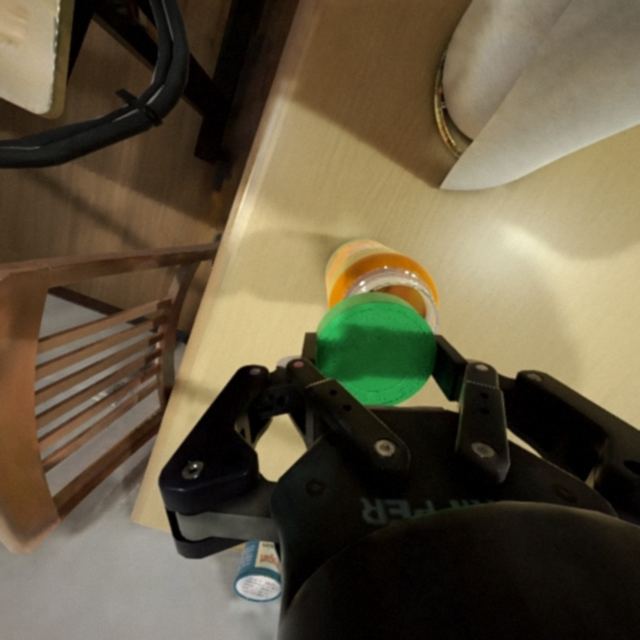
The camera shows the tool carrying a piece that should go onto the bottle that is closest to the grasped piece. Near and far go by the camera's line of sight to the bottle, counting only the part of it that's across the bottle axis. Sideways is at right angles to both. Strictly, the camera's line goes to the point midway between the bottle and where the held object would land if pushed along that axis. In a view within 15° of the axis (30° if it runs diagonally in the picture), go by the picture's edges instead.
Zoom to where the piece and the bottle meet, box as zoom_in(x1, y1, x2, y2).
zoom_in(220, 170, 480, 430)
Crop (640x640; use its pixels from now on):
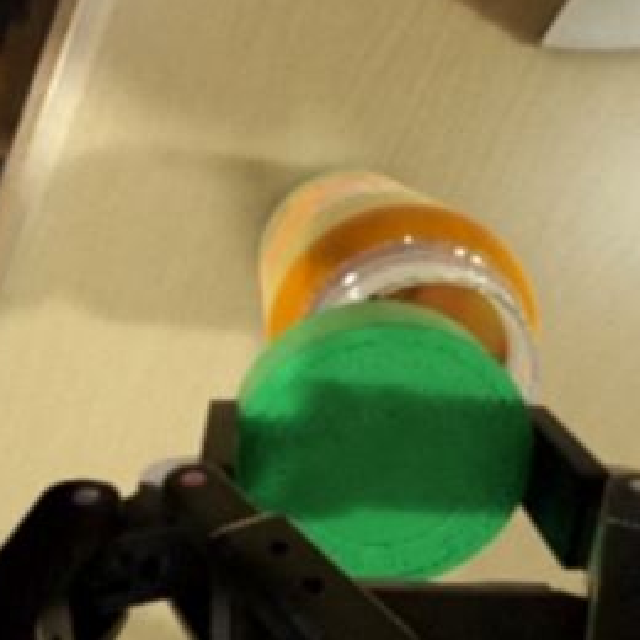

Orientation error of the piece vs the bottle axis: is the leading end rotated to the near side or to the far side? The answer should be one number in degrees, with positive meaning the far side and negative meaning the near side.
-1.1

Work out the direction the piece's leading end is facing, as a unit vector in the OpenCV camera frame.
[0.00, -0.37, 0.93]

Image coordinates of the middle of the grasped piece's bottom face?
(368, 433)

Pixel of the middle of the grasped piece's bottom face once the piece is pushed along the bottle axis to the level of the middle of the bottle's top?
(356, 404)

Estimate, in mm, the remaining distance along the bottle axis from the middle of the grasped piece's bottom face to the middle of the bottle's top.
18.3 mm

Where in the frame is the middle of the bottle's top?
(427, 384)

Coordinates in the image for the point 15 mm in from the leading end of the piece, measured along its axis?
(379, 462)

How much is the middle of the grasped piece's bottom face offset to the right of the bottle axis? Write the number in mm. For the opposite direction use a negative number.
-19.8

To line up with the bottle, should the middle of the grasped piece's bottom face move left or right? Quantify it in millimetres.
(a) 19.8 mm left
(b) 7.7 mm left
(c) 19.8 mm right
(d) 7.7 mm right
c

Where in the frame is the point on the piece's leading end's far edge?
(423, 533)

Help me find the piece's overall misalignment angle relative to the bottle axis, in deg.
1.1 degrees
